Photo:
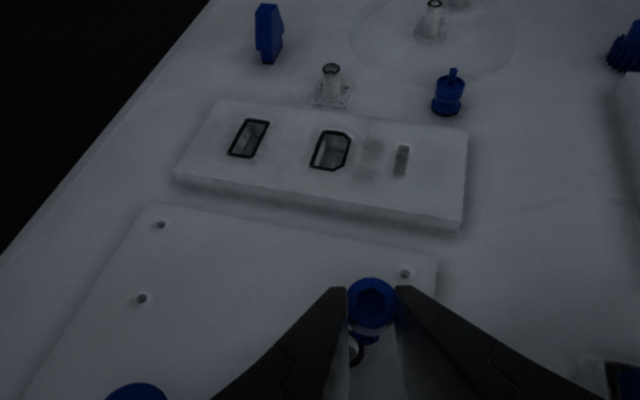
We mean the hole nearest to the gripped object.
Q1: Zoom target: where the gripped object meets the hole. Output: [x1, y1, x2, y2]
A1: [270, 240, 420, 390]
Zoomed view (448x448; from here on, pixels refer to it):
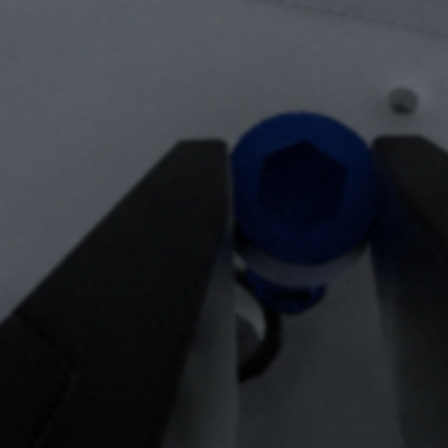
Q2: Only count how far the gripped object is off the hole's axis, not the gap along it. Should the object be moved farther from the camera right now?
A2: No
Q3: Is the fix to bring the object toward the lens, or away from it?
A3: Toward the lens, 2.7 mm.
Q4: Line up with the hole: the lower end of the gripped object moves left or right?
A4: left
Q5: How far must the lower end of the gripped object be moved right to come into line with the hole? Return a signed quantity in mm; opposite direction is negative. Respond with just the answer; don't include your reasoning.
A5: -6.5
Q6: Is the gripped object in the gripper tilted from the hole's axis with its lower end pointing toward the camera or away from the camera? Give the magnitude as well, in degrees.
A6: away, 8 deg
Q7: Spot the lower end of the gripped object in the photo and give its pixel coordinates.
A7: [287, 273]
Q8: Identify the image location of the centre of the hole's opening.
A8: [218, 322]
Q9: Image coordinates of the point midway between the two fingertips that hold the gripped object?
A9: [287, 199]
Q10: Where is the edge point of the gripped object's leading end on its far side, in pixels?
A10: [288, 232]
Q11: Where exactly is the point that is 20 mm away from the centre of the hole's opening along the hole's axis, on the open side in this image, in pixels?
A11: [217, 239]
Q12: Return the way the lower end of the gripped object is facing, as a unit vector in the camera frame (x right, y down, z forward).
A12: [0.05, 0.51, 0.86]
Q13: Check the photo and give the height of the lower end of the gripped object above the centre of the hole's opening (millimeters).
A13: 6.9 mm
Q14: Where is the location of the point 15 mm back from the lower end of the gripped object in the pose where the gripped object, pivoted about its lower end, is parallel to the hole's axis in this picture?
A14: [294, 206]
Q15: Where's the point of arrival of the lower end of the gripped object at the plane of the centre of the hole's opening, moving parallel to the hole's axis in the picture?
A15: [284, 300]
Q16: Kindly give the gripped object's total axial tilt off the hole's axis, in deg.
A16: 8 deg
